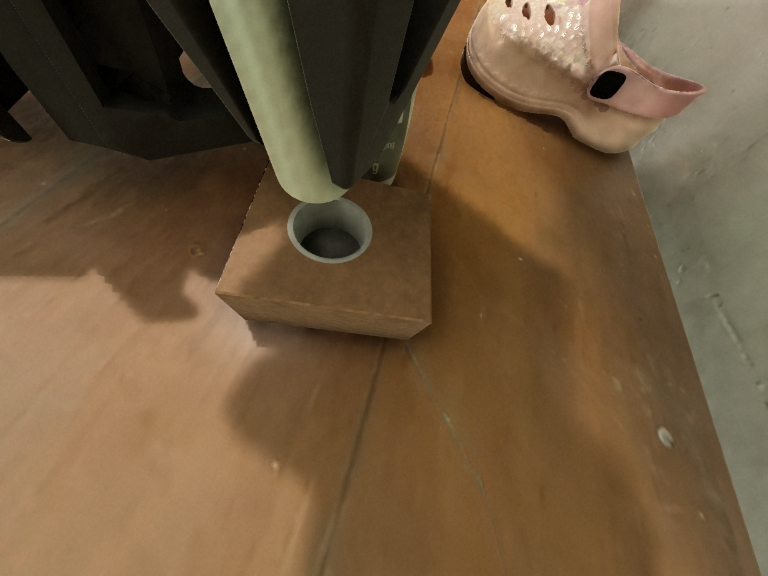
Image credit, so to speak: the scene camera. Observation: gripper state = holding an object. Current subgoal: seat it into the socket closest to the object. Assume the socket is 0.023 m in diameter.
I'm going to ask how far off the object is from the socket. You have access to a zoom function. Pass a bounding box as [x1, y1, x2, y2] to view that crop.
[40, 0, 490, 450]
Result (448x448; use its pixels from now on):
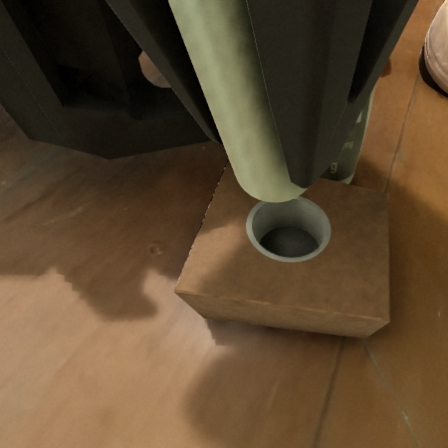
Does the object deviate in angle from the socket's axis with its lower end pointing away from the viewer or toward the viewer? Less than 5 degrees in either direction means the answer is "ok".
away
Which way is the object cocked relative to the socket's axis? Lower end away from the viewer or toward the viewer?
away
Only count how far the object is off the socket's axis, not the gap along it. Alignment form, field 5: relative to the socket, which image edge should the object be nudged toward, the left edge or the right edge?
Right edge
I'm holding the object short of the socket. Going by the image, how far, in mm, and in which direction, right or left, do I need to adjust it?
3.5 mm, right
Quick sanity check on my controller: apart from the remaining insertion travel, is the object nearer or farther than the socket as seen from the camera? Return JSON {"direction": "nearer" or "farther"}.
{"direction": "nearer"}
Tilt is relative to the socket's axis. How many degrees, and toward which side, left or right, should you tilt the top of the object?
8 degrees, right
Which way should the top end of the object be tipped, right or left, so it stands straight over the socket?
It should be tipped right.
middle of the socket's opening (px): (290, 226)
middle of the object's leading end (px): (275, 168)
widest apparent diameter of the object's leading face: 79 px
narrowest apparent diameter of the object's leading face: 68 px
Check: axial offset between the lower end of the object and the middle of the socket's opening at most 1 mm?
no
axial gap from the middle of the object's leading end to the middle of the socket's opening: 23.6 mm
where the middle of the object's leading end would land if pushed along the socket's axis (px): (278, 232)
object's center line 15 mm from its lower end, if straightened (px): (271, 90)
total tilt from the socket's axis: 14 degrees
